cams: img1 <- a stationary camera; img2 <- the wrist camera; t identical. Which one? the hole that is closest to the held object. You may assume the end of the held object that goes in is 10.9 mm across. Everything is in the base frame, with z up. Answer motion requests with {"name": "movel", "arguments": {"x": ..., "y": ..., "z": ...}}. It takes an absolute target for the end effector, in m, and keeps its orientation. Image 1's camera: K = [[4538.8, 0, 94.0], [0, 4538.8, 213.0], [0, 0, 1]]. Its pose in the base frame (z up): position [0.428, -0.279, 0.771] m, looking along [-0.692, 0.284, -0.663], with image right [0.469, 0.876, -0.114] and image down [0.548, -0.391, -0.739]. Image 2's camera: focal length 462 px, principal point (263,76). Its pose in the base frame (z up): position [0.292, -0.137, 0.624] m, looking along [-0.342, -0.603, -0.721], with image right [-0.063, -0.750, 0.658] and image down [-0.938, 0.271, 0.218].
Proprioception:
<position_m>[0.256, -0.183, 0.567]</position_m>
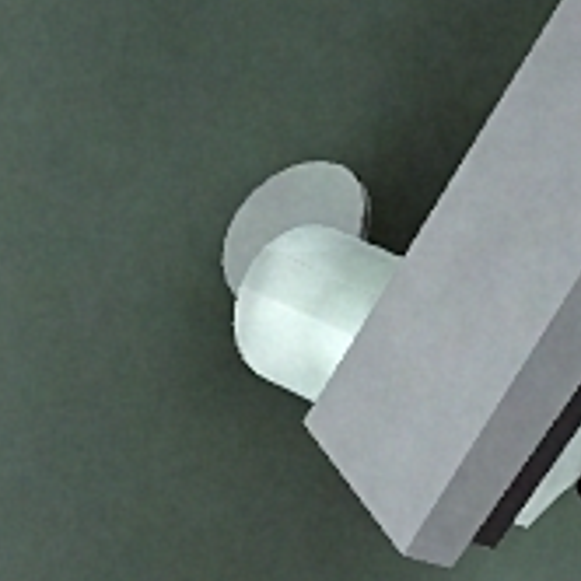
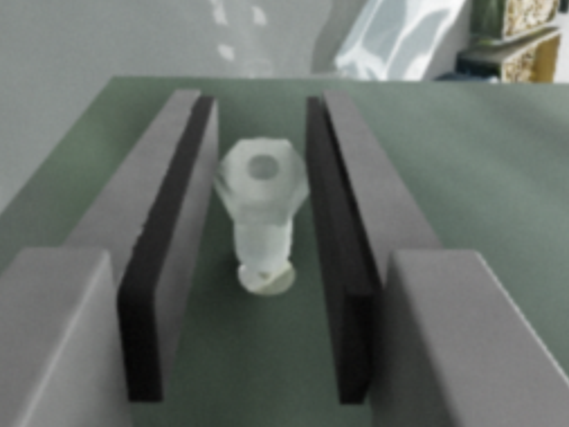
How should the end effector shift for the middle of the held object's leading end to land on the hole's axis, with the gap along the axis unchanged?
{"name": "movel", "arguments": {"x": 0.256, "y": -0.181, "z": 0.570}}
